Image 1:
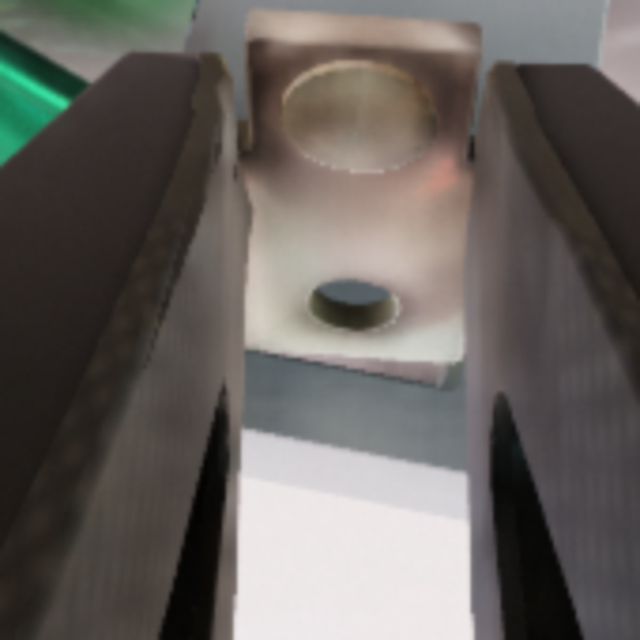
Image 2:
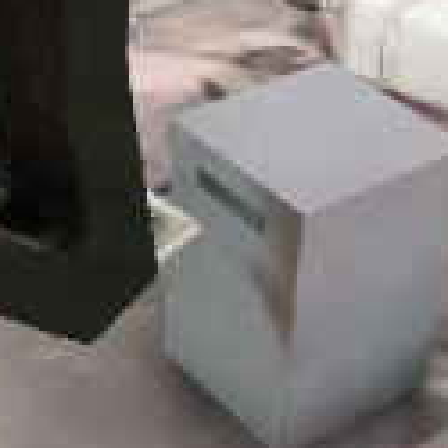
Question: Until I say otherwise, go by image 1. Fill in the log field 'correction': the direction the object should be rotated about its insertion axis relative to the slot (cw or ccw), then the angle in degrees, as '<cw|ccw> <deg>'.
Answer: cw 7
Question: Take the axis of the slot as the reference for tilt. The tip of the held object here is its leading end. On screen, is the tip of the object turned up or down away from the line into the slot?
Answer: down
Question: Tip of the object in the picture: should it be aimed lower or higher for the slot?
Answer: higher
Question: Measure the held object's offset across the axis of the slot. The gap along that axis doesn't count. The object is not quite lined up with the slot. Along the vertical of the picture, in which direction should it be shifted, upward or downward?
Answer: Upward
